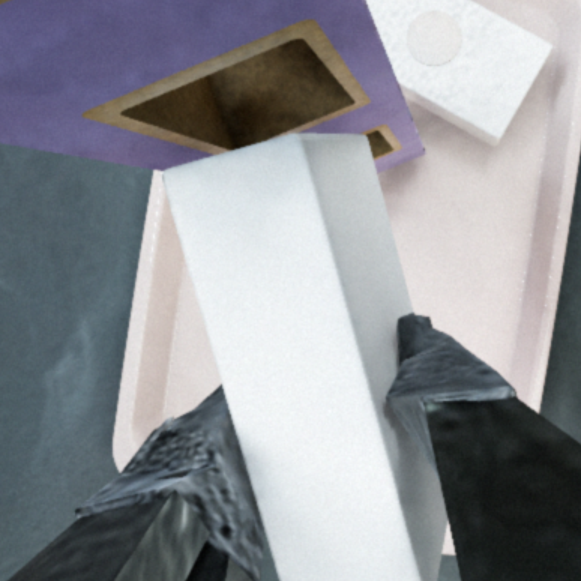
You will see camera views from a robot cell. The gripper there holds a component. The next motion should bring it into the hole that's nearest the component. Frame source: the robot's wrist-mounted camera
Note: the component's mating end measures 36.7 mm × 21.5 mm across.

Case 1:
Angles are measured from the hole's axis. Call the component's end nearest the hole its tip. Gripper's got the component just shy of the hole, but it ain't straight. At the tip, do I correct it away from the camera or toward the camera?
Away
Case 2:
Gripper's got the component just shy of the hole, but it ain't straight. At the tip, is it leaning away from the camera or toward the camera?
Toward
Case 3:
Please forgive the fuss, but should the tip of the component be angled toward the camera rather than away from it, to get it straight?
No
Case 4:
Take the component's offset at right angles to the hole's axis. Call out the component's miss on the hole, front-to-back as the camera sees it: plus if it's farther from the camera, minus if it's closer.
+6.9 mm
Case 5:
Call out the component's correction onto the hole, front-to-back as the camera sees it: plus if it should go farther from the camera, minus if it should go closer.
-6.9 mm
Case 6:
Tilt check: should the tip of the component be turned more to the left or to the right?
left
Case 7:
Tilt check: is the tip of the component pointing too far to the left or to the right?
right
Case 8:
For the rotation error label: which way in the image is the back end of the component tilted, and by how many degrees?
Left, 5°
